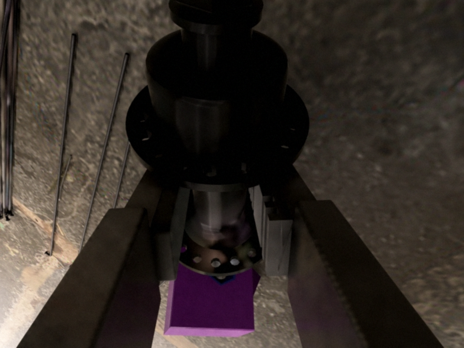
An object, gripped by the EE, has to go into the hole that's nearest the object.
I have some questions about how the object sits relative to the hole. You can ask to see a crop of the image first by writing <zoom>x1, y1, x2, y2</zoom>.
<zoom>180, 210, 290, 320</zoom>
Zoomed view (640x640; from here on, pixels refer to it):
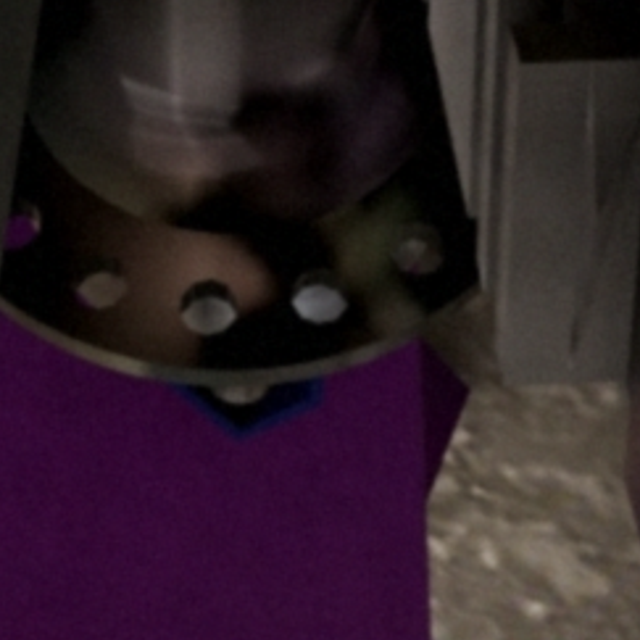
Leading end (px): (241, 363)
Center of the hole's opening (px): (246, 344)
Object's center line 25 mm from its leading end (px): (238, 238)
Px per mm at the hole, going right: 10.6
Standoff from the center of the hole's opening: 0.9 cm
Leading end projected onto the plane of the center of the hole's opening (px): (215, 391)
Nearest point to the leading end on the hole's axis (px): (273, 314)
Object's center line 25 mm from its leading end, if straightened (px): (324, 270)

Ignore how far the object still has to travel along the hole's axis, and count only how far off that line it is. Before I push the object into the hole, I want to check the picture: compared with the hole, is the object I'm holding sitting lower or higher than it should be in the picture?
lower

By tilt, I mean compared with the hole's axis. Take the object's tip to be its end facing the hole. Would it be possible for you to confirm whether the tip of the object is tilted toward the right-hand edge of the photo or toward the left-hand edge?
It is tilted toward the right-hand edge.

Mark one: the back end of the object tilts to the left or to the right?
left

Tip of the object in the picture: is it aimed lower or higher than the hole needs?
lower

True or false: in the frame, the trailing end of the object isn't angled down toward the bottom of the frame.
True
